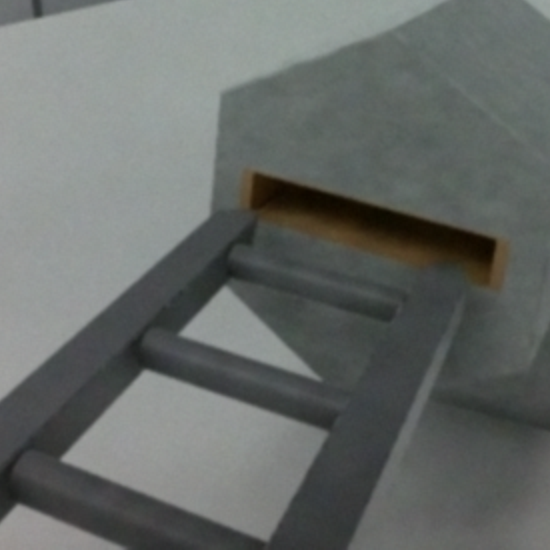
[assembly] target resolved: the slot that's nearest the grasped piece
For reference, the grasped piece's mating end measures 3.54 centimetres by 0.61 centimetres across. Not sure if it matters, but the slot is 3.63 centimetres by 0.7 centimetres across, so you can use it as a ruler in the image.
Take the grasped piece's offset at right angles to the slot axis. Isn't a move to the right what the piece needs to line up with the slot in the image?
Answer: Yes

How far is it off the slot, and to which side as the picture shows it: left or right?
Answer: 1.4 mm to the left

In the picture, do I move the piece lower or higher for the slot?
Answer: Move it higher in the picture.

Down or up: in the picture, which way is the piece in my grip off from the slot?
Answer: down

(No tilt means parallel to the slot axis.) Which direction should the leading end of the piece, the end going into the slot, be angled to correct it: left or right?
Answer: right
